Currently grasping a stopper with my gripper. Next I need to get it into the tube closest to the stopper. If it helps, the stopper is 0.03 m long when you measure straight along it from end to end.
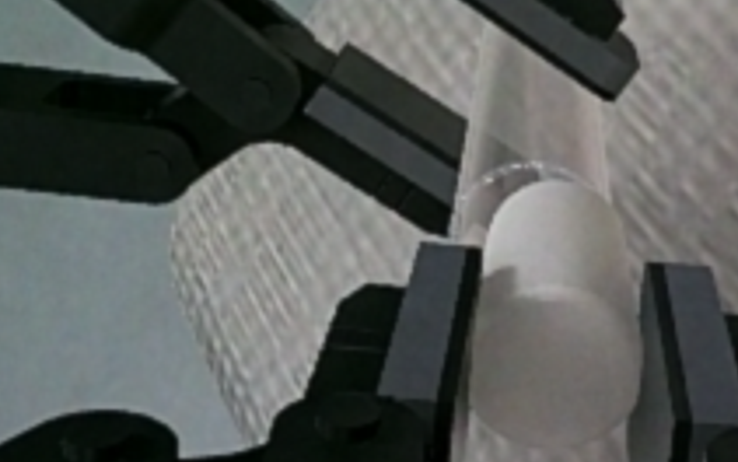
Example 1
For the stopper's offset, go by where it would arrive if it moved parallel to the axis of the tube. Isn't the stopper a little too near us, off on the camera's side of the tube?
Yes
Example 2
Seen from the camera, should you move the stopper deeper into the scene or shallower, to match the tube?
Deeper
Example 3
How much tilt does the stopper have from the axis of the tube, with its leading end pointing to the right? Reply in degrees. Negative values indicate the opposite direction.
1.0
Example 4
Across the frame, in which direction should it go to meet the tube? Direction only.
left
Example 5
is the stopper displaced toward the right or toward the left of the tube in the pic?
toward the right
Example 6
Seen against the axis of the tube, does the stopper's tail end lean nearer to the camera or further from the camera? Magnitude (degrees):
further, 6.8 degrees
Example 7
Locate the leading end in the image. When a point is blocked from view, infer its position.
(556, 238)
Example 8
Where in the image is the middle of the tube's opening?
(532, 241)
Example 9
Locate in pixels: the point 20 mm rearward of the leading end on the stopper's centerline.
(553, 324)
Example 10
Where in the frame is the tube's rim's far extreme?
(531, 310)
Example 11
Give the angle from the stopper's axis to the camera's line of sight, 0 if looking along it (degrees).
27.4 degrees
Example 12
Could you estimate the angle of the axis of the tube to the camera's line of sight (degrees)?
20.7 degrees
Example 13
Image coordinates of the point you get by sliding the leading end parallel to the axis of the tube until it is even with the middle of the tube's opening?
(556, 234)
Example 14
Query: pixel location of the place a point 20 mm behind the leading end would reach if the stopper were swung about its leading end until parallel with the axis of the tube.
(557, 304)
